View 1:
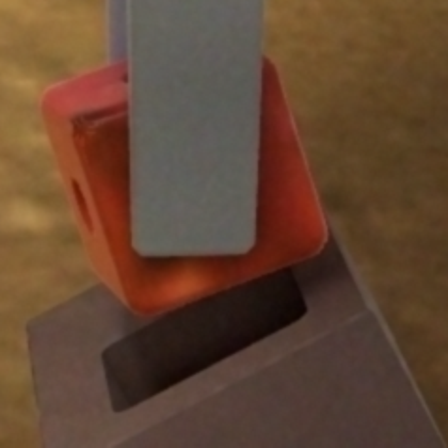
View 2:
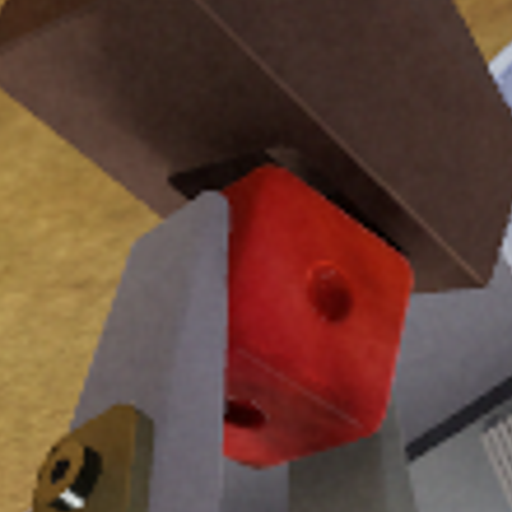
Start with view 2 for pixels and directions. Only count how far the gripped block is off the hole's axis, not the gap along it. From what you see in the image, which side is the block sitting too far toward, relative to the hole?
The right

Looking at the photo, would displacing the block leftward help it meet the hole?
Yes

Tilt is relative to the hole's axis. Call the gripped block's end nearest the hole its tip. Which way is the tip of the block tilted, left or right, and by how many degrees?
Left, 5 degrees

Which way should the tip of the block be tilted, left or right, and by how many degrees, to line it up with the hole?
Right, 5 degrees

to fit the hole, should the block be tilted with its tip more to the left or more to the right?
right

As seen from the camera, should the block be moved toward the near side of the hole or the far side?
far

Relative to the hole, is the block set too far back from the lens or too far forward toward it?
Too far forward toward the lens, 6.8 mm.

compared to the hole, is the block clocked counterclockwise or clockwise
counterclockwise

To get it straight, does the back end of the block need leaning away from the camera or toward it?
Away from the camera

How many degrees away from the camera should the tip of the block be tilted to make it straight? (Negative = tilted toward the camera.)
-9°

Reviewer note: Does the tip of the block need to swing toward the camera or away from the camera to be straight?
The tip needs to swing 9° toward the camera.
